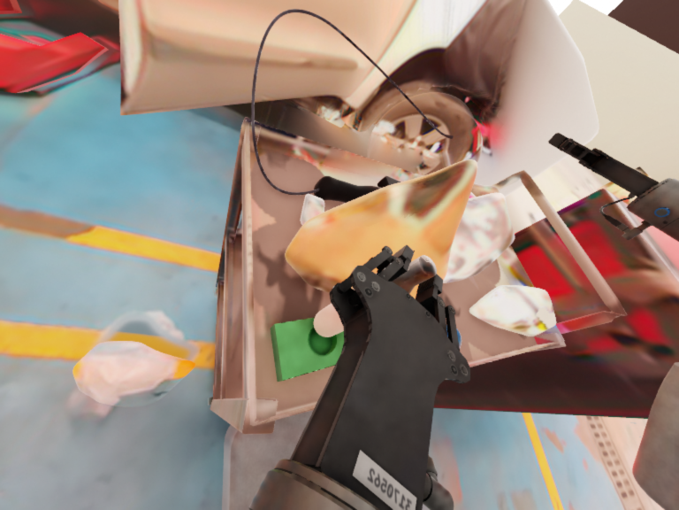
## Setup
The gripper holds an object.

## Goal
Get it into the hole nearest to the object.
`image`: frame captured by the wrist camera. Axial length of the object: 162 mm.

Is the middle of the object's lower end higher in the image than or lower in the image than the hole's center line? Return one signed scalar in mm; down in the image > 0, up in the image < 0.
-14.3
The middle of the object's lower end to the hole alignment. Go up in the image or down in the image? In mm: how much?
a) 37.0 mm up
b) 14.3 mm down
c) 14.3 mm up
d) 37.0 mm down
b
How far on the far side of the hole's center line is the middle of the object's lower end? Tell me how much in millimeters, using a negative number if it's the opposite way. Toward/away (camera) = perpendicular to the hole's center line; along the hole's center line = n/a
11.3
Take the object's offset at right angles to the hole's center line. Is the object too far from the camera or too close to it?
Too far from the camera, by 11.3 mm.
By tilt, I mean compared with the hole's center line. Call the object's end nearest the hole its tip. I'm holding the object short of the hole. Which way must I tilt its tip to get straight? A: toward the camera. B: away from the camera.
B
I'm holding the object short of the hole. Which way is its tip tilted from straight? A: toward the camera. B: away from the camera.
A
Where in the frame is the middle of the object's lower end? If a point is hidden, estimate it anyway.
(325, 323)
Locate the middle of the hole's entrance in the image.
(322, 339)
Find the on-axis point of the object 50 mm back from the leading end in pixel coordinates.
(347, 311)
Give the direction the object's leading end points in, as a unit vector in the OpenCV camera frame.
[-0.52, 0.47, 0.71]
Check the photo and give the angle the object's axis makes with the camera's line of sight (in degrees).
32°
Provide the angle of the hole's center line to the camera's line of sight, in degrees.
26°
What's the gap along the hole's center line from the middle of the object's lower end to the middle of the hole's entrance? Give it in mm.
Can't tell exactly from this far: roughly 0 to 6 mm. A closer look would help.
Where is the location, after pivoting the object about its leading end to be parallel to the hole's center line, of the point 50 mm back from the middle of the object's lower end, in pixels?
(344, 312)
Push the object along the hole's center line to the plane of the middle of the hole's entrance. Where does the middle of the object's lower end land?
(325, 324)
